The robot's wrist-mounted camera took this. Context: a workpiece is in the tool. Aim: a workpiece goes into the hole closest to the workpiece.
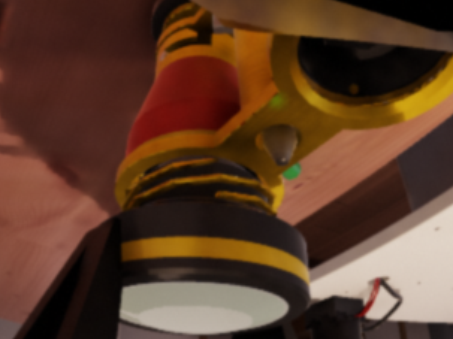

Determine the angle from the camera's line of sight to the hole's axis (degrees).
59
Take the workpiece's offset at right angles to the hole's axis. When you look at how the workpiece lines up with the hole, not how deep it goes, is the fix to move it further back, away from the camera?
Yes
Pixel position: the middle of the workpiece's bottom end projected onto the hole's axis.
(199, 221)
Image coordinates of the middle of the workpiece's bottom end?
(200, 184)
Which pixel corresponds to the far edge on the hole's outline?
(199, 230)
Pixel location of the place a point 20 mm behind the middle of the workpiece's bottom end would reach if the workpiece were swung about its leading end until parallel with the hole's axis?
(199, 253)
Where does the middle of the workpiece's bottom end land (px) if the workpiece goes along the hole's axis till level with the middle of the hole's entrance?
(200, 160)
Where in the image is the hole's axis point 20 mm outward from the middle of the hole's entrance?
(198, 256)
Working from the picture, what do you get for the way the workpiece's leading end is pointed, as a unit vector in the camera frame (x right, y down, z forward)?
[0.05, -0.74, 0.67]
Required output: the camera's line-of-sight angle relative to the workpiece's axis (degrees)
57
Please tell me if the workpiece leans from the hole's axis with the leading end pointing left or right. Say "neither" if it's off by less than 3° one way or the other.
neither
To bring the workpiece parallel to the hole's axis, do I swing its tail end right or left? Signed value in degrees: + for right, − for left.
1
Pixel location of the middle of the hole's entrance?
(199, 199)
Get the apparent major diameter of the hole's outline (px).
138
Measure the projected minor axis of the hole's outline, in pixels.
71
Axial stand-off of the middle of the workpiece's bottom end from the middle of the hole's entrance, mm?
8.1 mm
